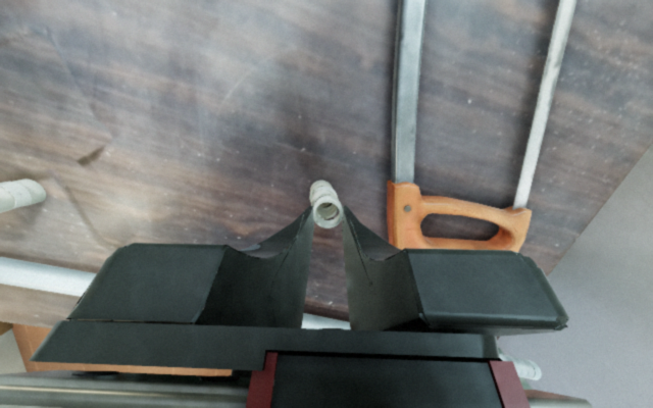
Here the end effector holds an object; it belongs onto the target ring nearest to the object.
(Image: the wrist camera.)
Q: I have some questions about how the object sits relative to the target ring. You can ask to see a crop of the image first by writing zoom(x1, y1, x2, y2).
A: zoom(270, 160, 380, 270)
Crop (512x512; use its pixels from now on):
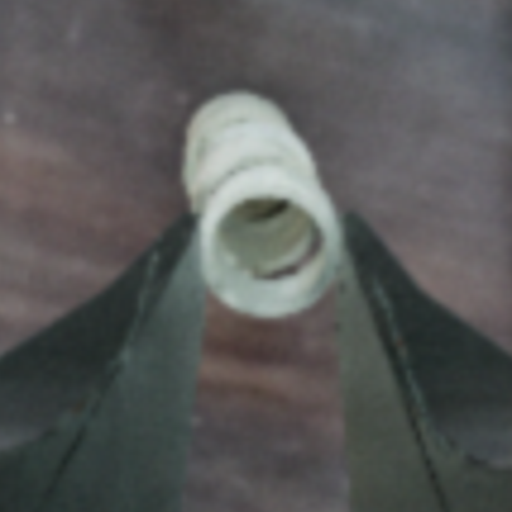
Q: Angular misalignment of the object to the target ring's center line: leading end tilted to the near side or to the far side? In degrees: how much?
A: far side, 4°
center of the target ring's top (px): (257, 215)
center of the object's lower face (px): (269, 229)
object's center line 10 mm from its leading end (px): (267, 250)
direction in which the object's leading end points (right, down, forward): [0.04, -0.30, 0.95]
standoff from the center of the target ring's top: 5 mm
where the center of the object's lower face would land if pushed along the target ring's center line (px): (268, 217)
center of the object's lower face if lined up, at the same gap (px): (258, 227)
